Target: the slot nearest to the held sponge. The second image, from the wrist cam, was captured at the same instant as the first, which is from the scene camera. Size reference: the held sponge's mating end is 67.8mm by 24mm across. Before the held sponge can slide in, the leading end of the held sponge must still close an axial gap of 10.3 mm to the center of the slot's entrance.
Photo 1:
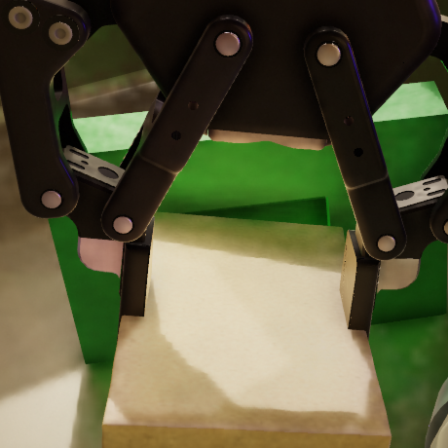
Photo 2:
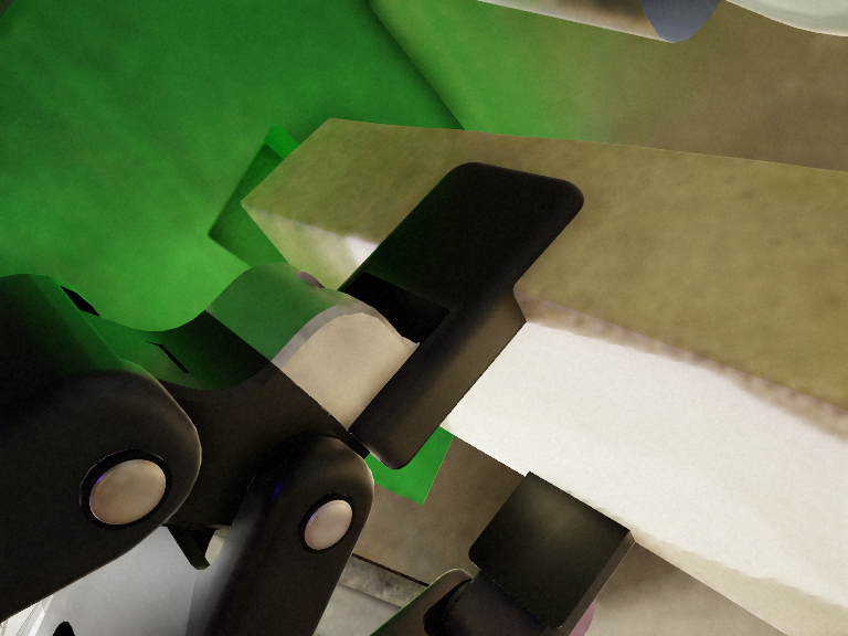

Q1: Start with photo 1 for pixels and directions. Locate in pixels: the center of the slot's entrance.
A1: (231, 238)
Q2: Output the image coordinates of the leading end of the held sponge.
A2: (241, 248)
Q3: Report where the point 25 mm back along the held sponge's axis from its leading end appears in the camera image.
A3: (241, 286)
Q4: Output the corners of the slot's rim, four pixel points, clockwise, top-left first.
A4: (123, 219), (328, 195), (332, 256), (136, 281)
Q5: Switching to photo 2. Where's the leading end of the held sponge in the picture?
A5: (370, 280)
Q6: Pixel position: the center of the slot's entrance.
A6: (356, 271)
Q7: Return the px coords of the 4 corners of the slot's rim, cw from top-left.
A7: (274, 121), (458, 296), (416, 384), (205, 234)
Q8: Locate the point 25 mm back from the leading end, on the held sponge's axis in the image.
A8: (449, 313)
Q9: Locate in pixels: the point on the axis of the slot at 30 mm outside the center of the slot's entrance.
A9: (452, 287)
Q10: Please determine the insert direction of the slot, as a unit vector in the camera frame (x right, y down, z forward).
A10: [-0.71, -0.15, 0.68]
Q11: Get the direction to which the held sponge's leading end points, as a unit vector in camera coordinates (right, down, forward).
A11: [-0.66, -0.29, 0.69]
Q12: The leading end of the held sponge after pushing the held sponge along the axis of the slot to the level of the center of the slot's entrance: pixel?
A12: (340, 275)
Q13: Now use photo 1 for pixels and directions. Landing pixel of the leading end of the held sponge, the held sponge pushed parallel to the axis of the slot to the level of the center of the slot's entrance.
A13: (239, 230)
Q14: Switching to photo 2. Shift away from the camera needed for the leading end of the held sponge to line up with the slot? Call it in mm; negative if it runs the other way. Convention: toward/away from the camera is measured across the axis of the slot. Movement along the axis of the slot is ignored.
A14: 4.3
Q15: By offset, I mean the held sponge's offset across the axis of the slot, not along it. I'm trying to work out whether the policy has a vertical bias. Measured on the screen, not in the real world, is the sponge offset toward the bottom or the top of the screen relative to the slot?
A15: Bottom
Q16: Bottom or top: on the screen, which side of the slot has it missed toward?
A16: bottom
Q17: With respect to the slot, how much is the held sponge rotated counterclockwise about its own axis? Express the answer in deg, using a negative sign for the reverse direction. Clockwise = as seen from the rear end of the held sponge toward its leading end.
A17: -12
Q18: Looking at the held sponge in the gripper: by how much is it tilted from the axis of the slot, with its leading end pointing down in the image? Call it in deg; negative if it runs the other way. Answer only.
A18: -8
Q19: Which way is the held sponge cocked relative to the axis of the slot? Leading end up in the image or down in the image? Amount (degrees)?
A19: 8 degrees up
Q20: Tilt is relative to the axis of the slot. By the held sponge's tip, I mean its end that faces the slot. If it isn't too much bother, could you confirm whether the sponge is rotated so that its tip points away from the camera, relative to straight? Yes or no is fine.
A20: Yes
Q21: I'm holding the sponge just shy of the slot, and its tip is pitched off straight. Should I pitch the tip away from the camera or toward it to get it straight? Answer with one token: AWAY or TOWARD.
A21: TOWARD
